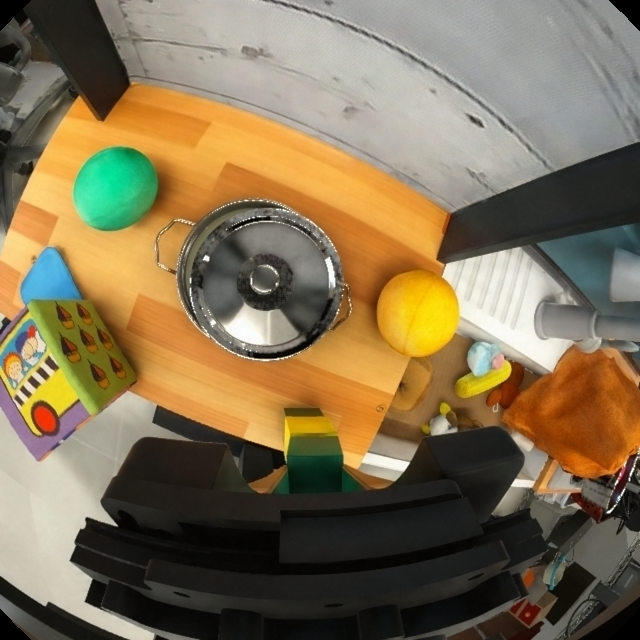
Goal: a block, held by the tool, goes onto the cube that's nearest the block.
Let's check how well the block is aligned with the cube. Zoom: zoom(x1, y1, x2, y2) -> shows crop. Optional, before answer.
zoom(270, 390, 370, 490)
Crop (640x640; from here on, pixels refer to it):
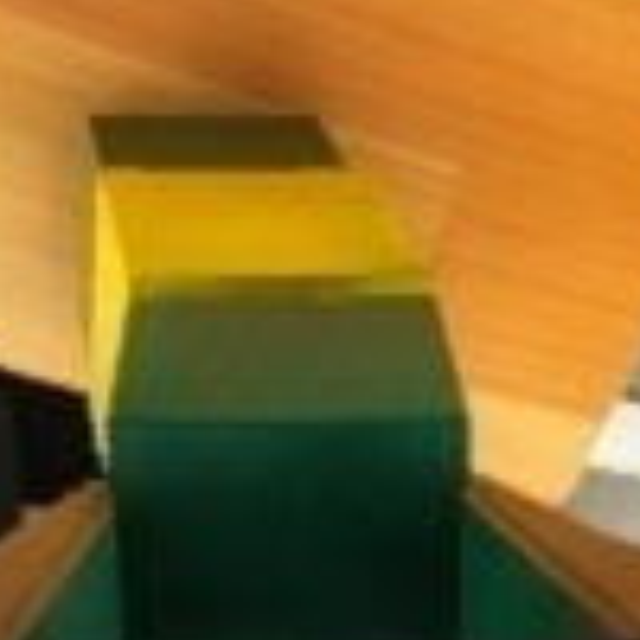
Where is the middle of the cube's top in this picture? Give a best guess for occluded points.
[274, 411]
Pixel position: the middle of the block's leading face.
[282, 431]
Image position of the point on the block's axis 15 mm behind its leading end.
[286, 502]
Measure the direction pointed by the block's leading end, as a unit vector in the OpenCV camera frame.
[-0.04, 0.02, 1.00]
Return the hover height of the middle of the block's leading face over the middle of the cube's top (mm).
4.3
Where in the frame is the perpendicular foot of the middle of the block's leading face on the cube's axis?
[282, 432]
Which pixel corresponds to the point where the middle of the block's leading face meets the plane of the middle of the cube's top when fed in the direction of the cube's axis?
[274, 410]
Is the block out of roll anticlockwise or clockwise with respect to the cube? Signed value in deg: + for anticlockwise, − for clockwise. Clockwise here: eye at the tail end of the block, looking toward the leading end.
+3
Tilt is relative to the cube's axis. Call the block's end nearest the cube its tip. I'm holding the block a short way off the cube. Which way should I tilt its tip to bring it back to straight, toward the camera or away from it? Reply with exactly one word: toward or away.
toward
